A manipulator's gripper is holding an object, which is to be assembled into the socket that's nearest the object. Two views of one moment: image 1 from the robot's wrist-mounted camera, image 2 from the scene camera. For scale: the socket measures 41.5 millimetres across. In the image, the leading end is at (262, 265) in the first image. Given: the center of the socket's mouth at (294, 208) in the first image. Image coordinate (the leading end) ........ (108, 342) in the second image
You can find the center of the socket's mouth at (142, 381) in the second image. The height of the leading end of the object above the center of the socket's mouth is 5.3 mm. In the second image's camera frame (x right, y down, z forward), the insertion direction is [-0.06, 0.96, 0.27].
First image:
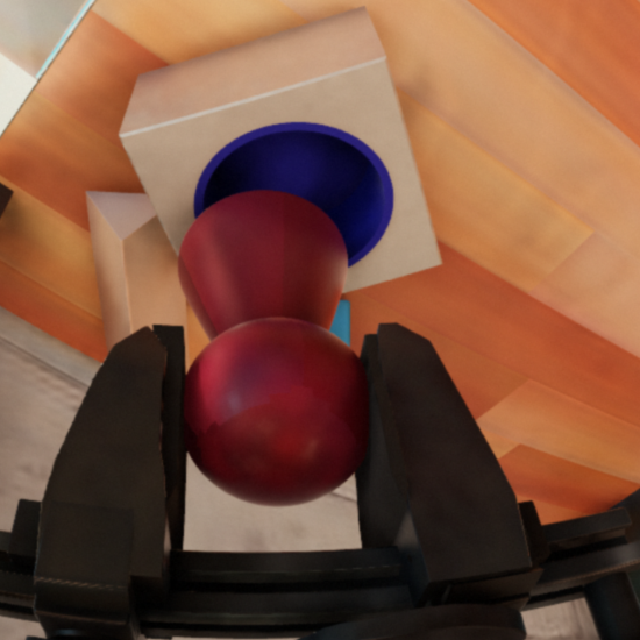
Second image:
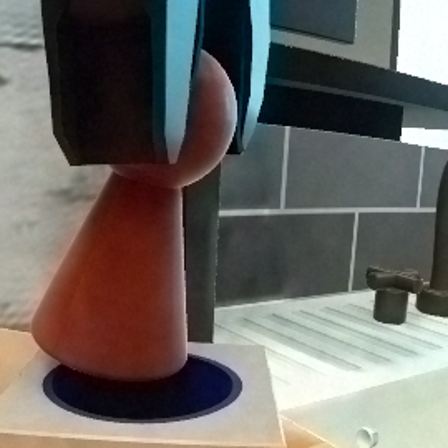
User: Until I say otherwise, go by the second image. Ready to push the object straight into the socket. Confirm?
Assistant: Not yet. Tilt the object's tail end 12° left and 8° away from the camera, pivoting on its leading end. Move the object 8 mm right and 12 mm towards the camera. Then guide it straight in.
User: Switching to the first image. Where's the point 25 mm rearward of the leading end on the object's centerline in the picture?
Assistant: (267, 319)
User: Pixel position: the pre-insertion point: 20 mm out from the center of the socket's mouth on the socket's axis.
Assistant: (299, 264)
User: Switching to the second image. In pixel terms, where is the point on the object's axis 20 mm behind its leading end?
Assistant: (126, 265)
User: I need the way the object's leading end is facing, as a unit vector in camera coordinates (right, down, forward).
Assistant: [-0.29, 0.90, 0.33]
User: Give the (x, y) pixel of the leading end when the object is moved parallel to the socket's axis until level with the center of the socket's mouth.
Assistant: (108, 363)
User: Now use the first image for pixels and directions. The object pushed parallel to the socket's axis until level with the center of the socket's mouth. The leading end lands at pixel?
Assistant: (262, 251)
